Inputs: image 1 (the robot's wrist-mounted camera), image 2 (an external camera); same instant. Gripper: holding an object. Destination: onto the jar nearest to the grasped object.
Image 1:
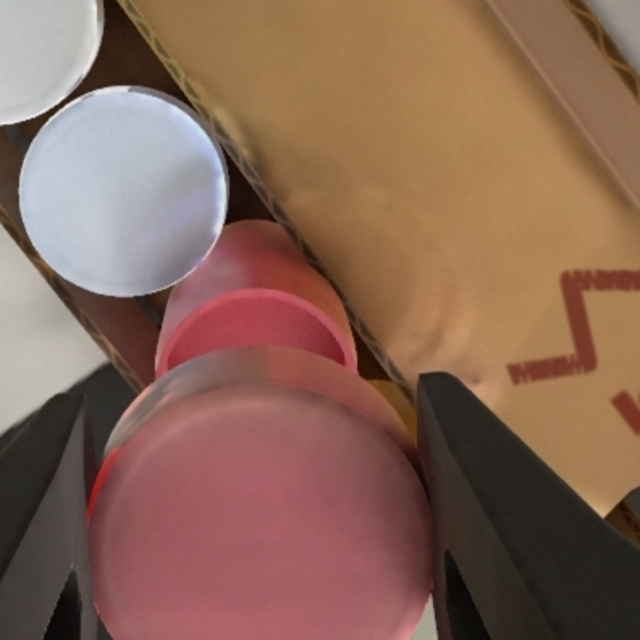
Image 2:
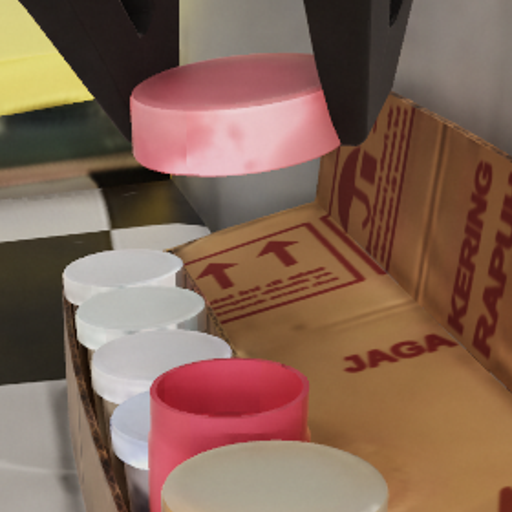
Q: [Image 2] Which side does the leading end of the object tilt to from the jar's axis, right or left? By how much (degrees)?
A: 2° right
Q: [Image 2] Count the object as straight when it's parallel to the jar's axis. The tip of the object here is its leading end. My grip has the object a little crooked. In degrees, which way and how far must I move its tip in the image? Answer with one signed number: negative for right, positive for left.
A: 2°
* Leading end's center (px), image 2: (238, 143)
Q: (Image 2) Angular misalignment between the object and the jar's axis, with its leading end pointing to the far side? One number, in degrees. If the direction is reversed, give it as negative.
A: +3
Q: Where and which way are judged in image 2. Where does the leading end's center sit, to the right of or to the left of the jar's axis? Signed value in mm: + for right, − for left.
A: +0.9
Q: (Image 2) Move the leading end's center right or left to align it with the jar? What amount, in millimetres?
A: 0.9 mm left
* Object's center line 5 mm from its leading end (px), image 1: (260, 530)
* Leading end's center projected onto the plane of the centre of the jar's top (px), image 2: (234, 381)
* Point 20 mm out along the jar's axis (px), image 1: (258, 454)
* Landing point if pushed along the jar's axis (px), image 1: (256, 371)
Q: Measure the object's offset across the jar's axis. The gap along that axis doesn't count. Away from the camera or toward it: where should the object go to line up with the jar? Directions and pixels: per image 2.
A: Toward it
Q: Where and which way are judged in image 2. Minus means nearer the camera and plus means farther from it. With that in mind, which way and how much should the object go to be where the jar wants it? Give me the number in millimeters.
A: -2.1 mm
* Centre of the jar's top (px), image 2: (228, 386)
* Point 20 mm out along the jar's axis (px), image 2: (230, 264)
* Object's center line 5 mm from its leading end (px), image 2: (238, 107)
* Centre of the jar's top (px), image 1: (256, 389)
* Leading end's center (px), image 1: (260, 502)
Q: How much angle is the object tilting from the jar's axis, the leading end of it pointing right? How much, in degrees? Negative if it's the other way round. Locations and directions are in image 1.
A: 0
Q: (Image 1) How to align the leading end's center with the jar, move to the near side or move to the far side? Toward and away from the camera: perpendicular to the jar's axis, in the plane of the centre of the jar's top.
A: Far side
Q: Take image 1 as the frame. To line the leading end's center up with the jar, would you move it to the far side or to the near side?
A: Far side
